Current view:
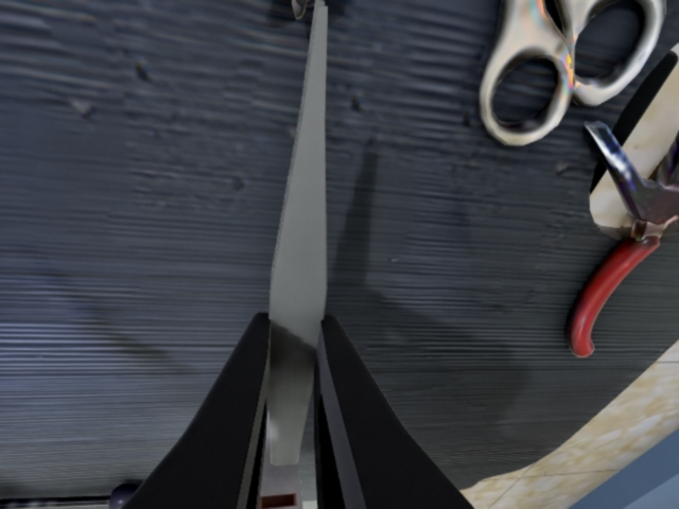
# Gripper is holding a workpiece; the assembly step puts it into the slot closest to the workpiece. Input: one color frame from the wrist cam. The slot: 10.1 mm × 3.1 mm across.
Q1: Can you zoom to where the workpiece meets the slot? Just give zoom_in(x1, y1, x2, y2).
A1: zoom_in(180, 359, 330, 509)
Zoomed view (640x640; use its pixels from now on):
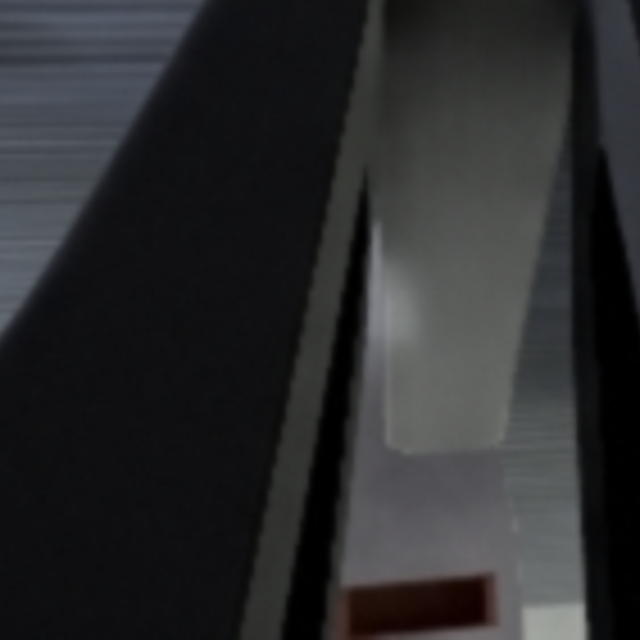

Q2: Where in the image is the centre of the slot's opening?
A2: (417, 607)

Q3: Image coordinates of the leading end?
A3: (444, 438)

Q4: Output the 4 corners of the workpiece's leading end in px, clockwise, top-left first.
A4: (386, 426), (500, 421), (501, 449), (385, 455)

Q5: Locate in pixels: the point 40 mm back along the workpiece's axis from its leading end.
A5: (469, 102)

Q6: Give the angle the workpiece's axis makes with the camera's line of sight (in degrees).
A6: 24°

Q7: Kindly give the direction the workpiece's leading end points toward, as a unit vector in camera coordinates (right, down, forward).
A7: [-0.12, 0.78, 0.61]

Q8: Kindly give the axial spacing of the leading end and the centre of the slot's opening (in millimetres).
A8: 19 mm

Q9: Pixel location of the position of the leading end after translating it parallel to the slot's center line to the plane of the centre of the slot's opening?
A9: (431, 554)

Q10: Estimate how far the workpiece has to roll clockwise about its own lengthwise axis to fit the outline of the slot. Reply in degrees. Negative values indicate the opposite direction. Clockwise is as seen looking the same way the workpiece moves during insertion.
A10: -2

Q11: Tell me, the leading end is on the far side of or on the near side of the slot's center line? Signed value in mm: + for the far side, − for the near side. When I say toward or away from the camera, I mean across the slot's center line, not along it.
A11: 4

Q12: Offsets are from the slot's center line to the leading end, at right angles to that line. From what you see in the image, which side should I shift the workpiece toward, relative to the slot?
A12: The left

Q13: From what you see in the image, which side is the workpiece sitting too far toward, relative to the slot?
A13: The right

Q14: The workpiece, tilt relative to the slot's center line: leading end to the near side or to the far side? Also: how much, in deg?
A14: 0°
